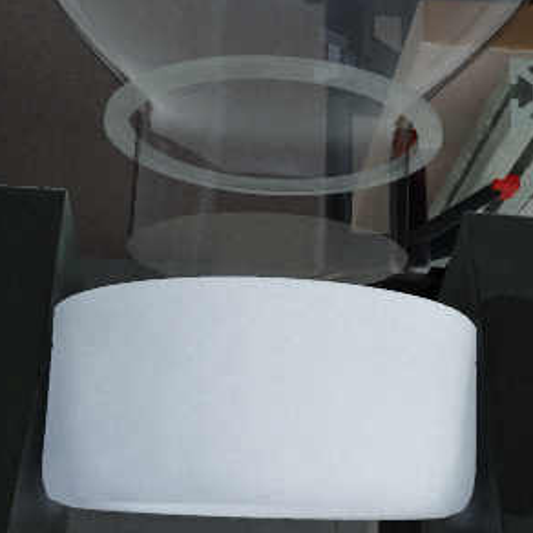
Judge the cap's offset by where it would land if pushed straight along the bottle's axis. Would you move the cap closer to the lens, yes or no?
No
